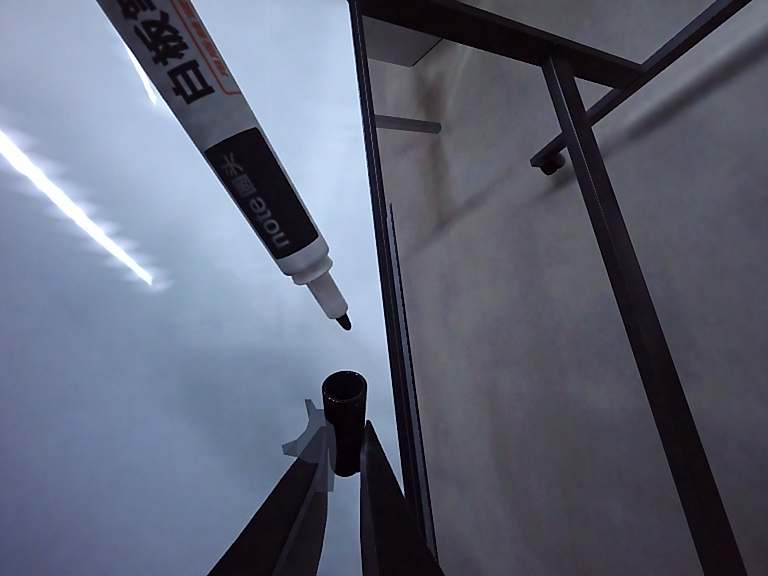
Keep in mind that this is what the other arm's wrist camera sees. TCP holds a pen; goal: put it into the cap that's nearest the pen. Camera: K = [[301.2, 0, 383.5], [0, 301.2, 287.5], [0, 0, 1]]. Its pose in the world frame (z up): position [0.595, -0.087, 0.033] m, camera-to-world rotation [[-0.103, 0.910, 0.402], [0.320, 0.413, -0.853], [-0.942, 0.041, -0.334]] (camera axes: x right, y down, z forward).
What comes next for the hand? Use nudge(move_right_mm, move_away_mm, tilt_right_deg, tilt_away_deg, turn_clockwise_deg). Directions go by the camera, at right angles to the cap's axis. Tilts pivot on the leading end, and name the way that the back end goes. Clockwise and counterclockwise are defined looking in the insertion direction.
nudge(-1.5, -9.5, 27, 1, 0)
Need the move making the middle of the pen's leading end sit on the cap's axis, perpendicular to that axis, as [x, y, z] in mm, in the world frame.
[0.2, 8.9, 3.5]
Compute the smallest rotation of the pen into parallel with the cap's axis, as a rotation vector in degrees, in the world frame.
[0, -27, -4]
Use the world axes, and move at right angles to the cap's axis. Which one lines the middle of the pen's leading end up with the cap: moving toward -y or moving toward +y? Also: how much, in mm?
8.9 mm +y
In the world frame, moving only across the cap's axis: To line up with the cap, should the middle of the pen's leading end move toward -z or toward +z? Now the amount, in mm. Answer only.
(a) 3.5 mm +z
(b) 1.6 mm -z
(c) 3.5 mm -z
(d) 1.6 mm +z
a
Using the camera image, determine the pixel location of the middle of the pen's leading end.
(349, 329)
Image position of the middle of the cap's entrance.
(344, 385)
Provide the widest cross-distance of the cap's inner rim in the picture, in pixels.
37
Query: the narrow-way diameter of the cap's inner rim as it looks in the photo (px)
26
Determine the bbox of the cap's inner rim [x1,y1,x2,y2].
[325, 372, 363, 399]
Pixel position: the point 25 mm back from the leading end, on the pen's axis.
(309, 265)
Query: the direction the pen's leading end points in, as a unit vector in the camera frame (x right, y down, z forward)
[0.40, 0.80, 0.45]
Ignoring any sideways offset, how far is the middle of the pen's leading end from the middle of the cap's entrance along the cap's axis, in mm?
14.6 mm
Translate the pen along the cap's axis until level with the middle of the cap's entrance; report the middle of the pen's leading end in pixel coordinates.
(349, 365)
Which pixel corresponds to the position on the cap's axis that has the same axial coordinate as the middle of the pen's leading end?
(344, 347)
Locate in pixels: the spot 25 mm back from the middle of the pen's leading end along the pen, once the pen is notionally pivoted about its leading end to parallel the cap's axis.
(349, 256)
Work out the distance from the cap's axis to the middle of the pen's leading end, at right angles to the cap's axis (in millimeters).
9.6
